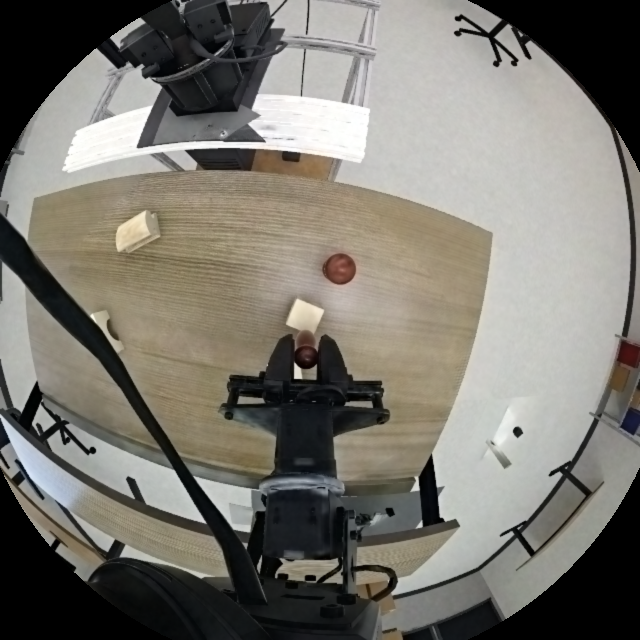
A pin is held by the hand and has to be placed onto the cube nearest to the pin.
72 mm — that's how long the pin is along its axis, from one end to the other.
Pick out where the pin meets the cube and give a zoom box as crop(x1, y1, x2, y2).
crop(250, 260, 380, 390)
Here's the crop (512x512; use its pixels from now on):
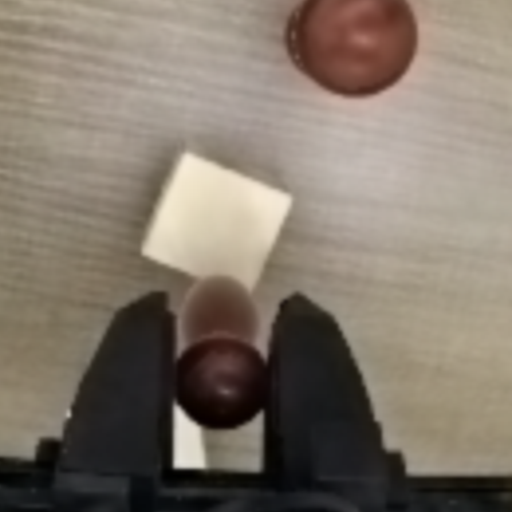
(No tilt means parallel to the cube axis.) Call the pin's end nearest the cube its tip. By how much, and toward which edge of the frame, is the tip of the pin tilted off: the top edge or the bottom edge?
2.8° toward the bottom edge
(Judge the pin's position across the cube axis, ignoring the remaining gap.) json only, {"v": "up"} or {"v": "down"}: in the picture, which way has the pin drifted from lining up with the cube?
{"v": "down"}
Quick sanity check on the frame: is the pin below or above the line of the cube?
Below
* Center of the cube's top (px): [217, 226]
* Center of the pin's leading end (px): [219, 306]
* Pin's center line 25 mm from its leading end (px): [219, 330]
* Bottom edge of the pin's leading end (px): [219, 339]
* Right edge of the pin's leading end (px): [253, 305]
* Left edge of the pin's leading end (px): [185, 306]
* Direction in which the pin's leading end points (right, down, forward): [-0.06, -0.15, 0.99]
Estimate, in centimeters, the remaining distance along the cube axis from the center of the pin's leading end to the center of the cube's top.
Can't tell exactly when looking along the axis: roughly 0.00 to 0.60 cm. A side view would help.
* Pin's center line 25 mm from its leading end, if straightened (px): [220, 335]
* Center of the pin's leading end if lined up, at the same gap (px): [217, 227]
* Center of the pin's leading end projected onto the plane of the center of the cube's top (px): [219, 304]
